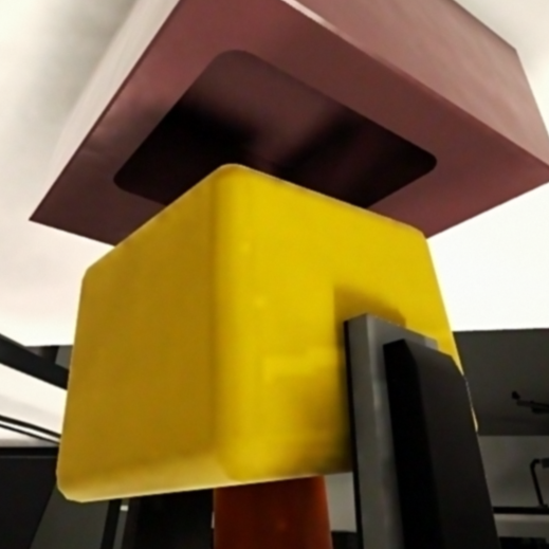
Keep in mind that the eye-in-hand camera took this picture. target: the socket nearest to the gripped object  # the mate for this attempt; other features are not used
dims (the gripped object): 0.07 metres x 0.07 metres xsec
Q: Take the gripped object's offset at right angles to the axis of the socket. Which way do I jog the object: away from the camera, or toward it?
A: toward
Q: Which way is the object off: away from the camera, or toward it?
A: away
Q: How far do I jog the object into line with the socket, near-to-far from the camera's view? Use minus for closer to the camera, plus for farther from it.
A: -3 mm
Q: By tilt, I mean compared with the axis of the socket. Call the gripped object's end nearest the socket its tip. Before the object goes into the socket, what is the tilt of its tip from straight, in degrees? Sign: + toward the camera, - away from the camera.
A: +3.7°
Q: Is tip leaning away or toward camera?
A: toward
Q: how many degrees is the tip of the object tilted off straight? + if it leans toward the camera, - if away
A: +3.7°
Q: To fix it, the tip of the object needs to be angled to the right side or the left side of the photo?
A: It needs to be angled to the right side.
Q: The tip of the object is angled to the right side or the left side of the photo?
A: It is angled to the left side.
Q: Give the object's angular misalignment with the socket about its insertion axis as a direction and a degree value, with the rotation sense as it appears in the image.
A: clockwise 4.6 deg
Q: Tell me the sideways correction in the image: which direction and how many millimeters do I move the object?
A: Right, 3 mm
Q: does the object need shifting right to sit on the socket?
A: yes
